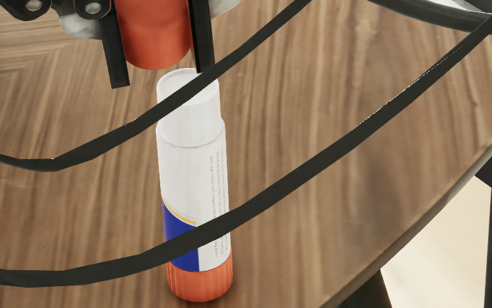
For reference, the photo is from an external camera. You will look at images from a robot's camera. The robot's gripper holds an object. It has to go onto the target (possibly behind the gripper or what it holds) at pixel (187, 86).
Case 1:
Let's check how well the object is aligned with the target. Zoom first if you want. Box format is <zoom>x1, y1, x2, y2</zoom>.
<zoom>80, 0, 290, 210</zoom>
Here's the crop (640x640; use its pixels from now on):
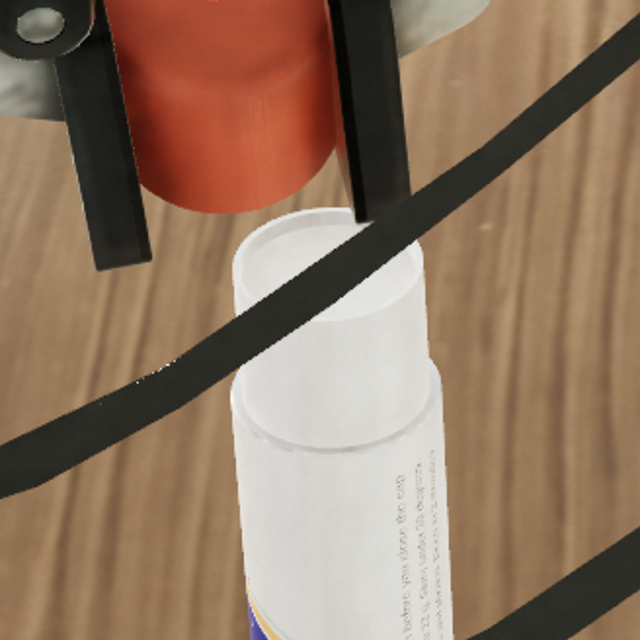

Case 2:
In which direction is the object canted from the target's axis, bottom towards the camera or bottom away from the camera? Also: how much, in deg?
away, 24 degrees

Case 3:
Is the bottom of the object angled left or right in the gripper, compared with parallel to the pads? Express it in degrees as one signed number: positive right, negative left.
-1

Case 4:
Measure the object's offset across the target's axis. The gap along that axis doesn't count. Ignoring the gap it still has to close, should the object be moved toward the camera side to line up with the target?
No
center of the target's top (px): (327, 263)
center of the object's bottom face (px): (225, 114)
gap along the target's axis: 28 mm
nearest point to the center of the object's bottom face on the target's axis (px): (314, 71)
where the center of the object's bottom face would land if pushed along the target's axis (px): (242, 307)
